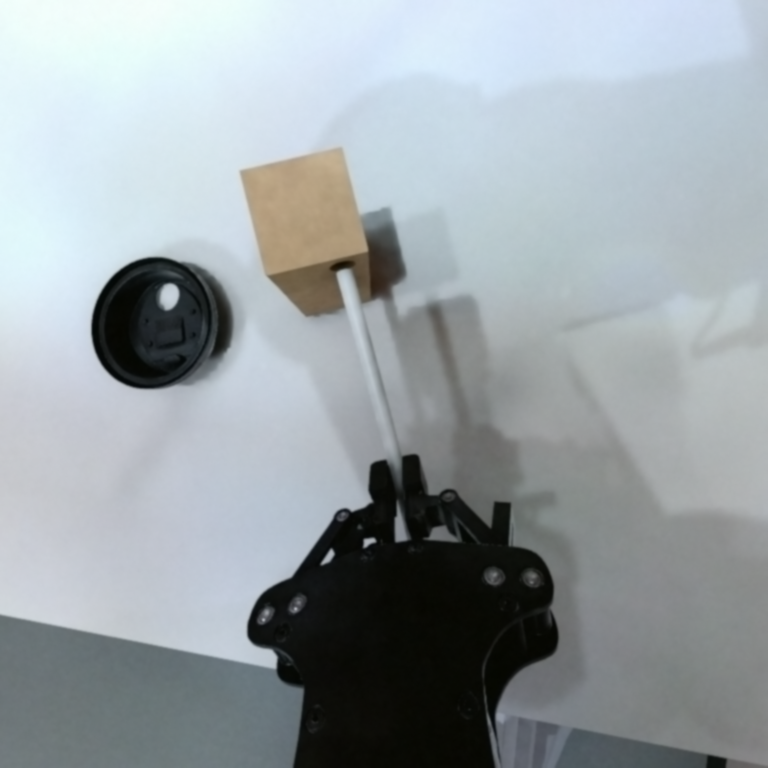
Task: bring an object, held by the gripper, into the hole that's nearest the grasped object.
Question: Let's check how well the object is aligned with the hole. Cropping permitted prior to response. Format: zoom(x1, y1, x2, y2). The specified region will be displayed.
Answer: zoom(290, 220, 390, 320)
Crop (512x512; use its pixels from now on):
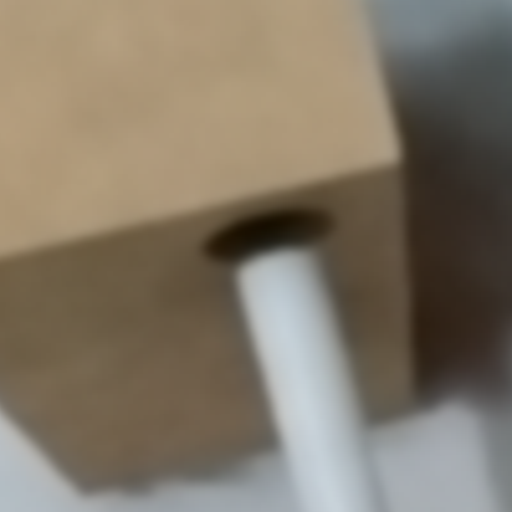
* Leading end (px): (278, 266)
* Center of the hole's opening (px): (269, 236)
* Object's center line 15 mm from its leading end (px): (320, 426)
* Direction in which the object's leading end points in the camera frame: [-0.25, -0.97, 0.00]
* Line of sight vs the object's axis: 72 degrees
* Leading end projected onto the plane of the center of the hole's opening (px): (273, 247)
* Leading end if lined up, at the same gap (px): (274, 255)

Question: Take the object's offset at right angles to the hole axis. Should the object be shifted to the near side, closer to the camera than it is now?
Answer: Yes

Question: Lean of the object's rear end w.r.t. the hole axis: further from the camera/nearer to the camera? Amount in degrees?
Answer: Further, 1 degree
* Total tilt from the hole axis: 1 degree
